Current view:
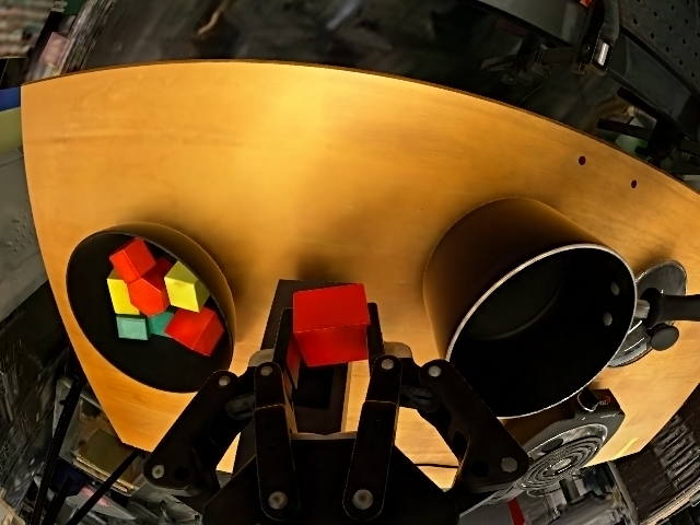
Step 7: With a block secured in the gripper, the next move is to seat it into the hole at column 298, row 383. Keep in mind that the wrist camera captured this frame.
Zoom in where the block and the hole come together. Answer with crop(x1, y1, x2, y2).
crop(220, 230, 460, 470)
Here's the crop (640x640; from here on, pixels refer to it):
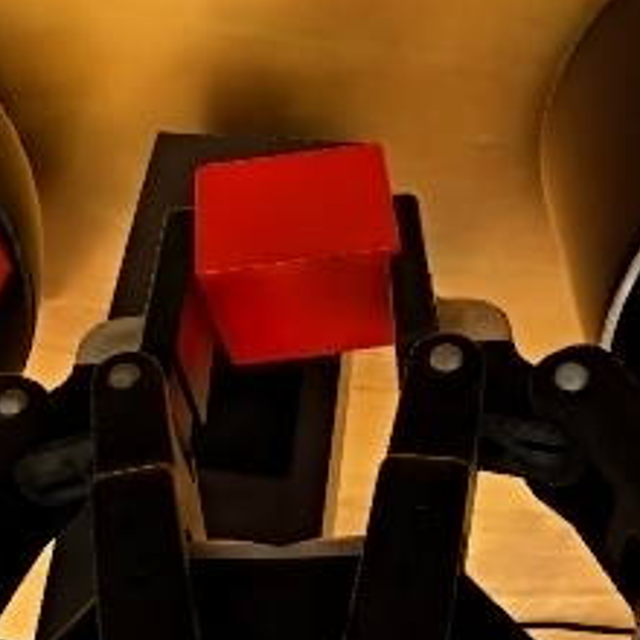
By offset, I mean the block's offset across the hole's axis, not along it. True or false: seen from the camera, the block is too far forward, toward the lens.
False
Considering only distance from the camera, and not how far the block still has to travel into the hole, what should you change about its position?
Move it closer to the camera
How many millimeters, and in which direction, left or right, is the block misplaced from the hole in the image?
29 mm, right
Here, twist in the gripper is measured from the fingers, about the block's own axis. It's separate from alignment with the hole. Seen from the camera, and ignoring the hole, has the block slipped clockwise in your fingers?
No
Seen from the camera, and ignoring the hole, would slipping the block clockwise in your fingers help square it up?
Yes
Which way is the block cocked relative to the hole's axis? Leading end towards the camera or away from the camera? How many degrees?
5 degrees towards
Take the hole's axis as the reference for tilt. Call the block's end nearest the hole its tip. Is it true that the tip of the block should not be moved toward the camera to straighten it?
Yes
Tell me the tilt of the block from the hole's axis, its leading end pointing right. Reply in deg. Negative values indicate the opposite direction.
1
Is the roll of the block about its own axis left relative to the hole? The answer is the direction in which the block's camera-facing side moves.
no
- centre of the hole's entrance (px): (210, 408)
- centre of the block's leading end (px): (314, 305)
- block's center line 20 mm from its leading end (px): (302, 252)
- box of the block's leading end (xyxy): [229, 246, 408, 367]
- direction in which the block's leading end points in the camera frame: [0.09, 0.71, 0.70]
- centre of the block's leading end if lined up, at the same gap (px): (184, 356)
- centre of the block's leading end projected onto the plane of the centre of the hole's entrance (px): (324, 362)
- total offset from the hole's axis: 29 mm
